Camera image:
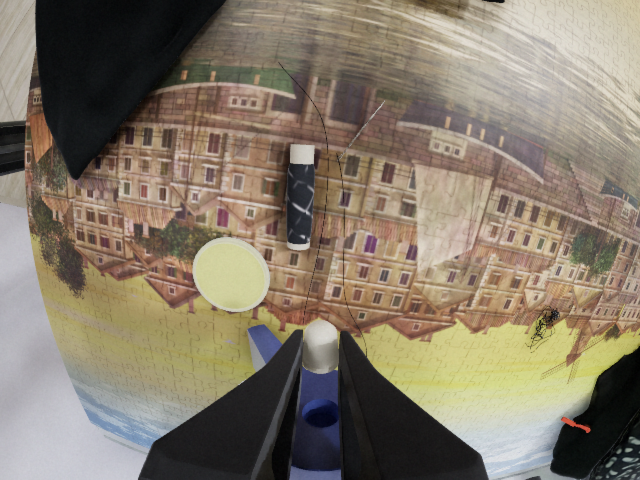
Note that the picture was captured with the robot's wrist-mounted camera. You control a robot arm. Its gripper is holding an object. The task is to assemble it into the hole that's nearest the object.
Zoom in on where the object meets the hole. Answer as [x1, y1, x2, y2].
[260, 280, 430, 450]
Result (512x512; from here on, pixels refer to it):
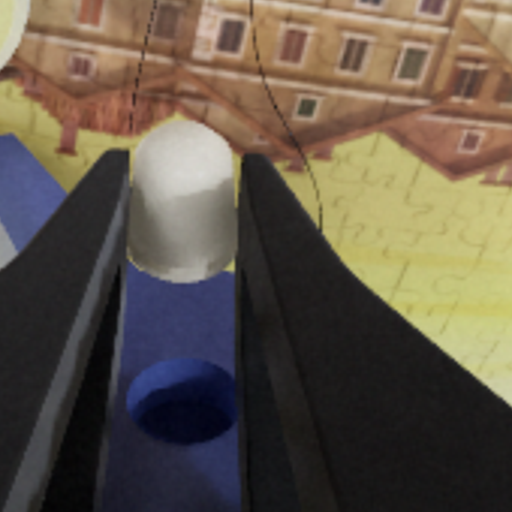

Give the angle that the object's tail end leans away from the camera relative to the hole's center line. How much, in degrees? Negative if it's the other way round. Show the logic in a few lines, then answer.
Leading end at (182,234)
10 mm back along its center line: (182,185)
If it were straight, that would be at (183,174)
The difference has a component of 9.9 px toward the camera
At about 4.93 px/mm, that's 9.9 / 4.93 = 2.0 mm
Its tail end leans asin(2.0 / 10) = 12° that way, so its leading end points away from the camera
So: -12

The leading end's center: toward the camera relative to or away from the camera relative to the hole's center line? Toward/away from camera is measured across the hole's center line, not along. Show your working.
Leading end at (182,234), hole at (184,399)
Gap along the axis ≈ 29.2 mm
Pushed straight in, it lands at (182,374)
Its miss has a component of 25.0 px away from the camera
Scale that way ≈ 5.04 px/mm
Offset = 25.0 / 5.04 = 5.0 mm
So: away
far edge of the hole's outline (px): (184,357)
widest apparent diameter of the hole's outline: 116 px
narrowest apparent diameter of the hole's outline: 86 px
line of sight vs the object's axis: 37 degrees
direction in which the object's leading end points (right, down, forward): [0.01, 0.86, 0.51]
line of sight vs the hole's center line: 38 degrees
